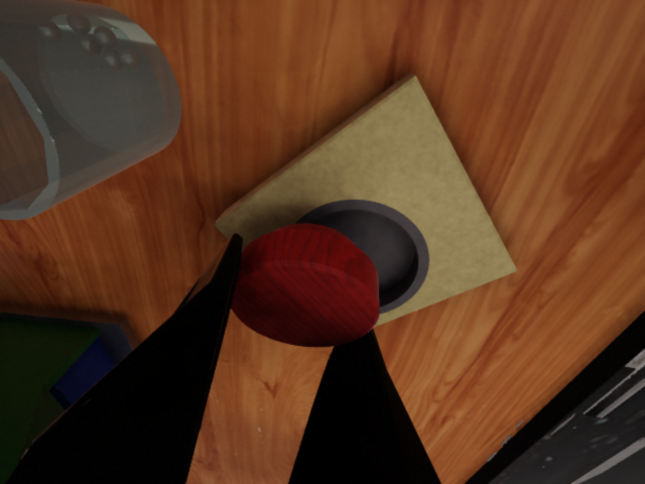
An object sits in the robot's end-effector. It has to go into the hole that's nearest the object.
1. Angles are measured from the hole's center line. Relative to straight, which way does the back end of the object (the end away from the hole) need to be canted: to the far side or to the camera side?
Camera side
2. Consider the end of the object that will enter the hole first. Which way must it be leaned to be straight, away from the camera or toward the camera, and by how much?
Away from the camera, 12°
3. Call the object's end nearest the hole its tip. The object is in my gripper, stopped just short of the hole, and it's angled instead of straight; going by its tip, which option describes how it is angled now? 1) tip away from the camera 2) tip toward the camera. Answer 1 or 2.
2
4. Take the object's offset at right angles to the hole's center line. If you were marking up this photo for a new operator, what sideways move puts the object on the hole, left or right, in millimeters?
Right, 20.5 mm
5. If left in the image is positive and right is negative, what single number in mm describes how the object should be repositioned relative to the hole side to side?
-20.5 mm
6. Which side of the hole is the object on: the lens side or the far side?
the lens side
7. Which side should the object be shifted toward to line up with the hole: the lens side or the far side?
the far side
